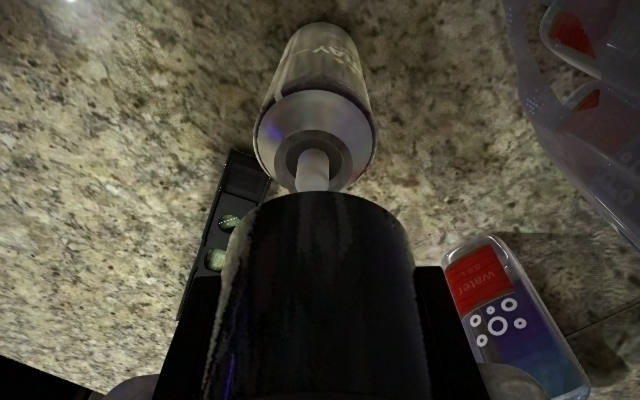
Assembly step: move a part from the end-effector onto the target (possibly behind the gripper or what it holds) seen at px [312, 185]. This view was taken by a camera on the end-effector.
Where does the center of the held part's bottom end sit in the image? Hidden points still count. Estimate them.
(319, 260)

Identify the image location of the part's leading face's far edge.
(316, 311)

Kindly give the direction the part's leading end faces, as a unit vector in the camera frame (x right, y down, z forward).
[0.00, -0.65, 0.76]

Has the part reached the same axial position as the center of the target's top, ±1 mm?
no

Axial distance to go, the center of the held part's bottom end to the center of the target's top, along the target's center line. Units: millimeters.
31.7 mm

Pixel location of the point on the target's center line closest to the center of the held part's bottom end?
(308, 247)

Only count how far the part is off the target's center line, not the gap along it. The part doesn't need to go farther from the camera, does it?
No, it doesn't.

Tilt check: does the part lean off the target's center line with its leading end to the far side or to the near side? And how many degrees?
6° to the near side

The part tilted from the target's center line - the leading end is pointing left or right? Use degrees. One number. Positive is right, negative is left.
-1
